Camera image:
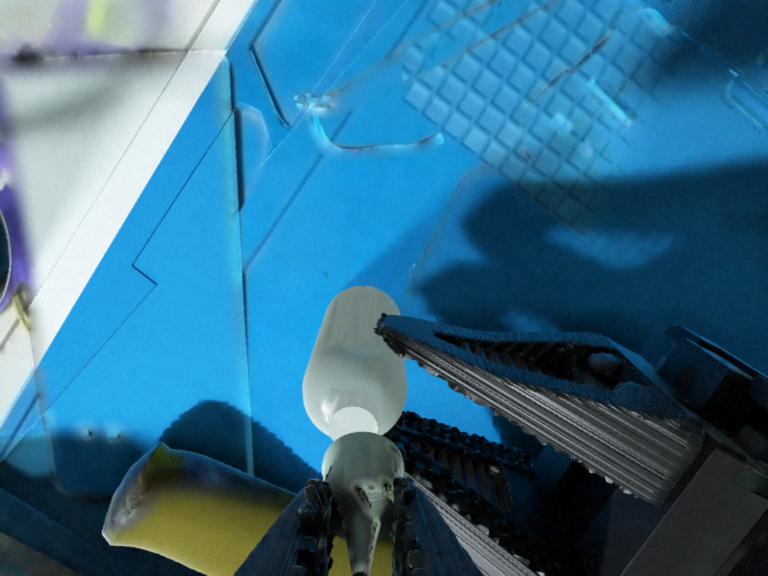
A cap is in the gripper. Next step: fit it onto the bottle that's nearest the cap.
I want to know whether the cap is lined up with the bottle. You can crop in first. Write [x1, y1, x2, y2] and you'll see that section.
[160, 256, 480, 576]
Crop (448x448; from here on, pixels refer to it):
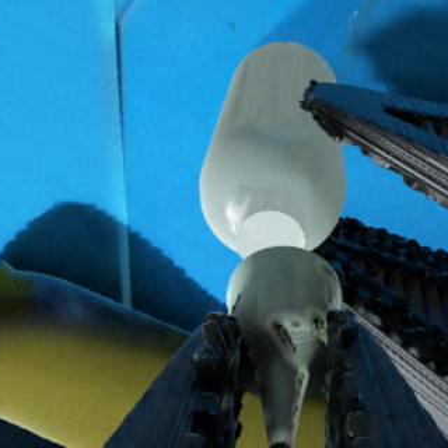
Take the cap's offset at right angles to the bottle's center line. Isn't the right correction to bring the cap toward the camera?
No
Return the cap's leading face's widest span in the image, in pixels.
114
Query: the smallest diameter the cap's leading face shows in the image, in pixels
90
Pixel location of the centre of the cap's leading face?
(284,292)
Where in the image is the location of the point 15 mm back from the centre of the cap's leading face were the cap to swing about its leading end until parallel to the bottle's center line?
(279,367)
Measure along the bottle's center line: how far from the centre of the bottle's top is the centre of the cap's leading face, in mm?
20.7 mm
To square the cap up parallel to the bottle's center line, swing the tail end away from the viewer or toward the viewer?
toward
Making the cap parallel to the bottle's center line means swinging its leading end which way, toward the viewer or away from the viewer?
away
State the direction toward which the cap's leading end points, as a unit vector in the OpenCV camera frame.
[-0.01, -0.39, 0.92]
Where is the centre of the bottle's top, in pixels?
(270,241)
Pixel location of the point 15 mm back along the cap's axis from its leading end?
(281,382)
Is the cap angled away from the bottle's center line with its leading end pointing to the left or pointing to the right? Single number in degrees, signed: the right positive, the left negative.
-1
